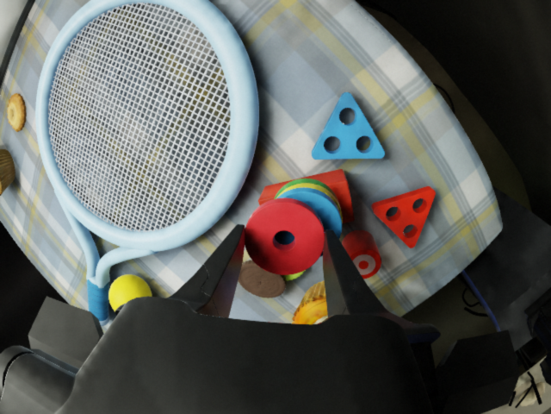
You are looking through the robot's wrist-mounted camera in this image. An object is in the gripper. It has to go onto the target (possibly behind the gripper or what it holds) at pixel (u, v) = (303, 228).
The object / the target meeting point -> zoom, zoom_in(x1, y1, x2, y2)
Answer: zoom_in(170, 110, 380, 320)
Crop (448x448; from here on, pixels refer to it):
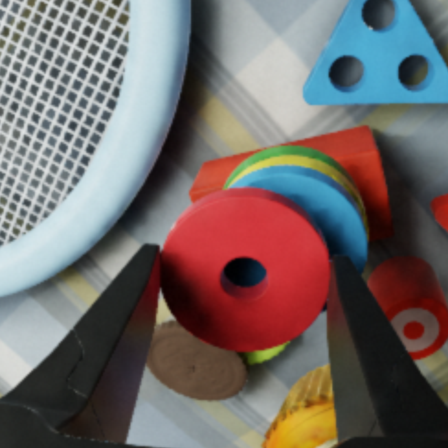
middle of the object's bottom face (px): [245, 266]
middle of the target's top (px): [285, 252]
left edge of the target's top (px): [203, 241]
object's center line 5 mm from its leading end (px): [244, 274]
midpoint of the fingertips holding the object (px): [239, 263]
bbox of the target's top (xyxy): [204, 173, 368, 320]
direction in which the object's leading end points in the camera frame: [0.07, -0.33, 0.94]
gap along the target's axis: 4 mm
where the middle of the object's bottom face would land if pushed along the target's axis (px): [246, 259]
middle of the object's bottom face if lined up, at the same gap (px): [285, 259]
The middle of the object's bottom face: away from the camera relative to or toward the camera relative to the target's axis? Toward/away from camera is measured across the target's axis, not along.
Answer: away
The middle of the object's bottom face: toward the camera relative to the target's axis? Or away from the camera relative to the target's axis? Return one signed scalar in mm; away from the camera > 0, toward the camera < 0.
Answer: 4
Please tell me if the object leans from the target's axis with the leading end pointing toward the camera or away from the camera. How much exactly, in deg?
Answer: 4.6° away
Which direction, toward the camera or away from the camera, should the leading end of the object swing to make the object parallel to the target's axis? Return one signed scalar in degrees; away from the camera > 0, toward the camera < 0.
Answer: -4.6
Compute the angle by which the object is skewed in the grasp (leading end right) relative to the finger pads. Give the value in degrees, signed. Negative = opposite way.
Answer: 0.0
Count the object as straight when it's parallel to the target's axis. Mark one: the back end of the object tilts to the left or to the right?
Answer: right
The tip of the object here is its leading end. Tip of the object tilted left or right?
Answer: Left
